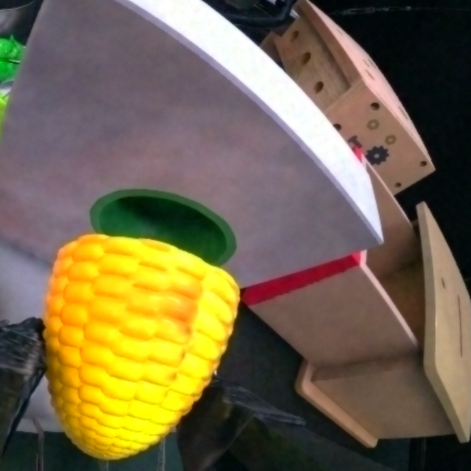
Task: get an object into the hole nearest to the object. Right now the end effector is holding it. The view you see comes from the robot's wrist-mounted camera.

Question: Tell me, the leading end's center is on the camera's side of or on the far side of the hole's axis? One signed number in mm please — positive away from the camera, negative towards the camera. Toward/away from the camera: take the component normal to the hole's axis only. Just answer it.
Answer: -22
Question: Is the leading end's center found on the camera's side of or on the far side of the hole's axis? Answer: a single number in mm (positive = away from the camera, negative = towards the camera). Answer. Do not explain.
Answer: -22
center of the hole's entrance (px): (161,237)
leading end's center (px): (146,284)
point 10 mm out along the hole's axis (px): (153,264)
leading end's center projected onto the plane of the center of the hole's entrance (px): (170,194)
